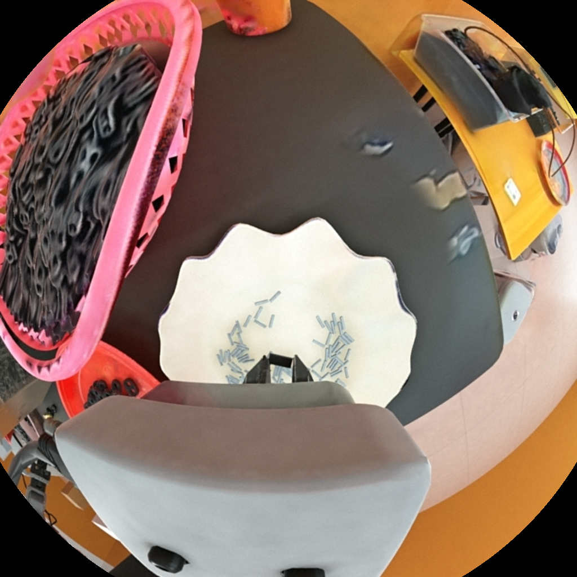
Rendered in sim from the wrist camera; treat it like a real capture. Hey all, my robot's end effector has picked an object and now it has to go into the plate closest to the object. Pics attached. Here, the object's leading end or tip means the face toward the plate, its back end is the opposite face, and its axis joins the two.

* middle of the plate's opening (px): (284, 364)
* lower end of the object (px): (280, 359)
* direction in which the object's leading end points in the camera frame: [0.02, -0.05, 1.00]
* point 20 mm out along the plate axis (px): (282, 379)
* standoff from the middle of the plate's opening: 1.30 cm
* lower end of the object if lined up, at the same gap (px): (283, 374)
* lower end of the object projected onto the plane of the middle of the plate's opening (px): (281, 350)
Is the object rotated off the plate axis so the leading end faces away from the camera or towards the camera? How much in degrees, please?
away, 7°
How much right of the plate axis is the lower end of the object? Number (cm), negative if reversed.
-0.29
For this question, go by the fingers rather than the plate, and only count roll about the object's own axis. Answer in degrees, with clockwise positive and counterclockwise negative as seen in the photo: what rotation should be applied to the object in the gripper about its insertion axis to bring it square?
-17°
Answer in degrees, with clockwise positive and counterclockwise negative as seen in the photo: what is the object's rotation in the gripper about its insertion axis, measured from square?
+17°
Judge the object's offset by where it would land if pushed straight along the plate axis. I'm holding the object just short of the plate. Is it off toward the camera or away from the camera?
It's off toward the camera.
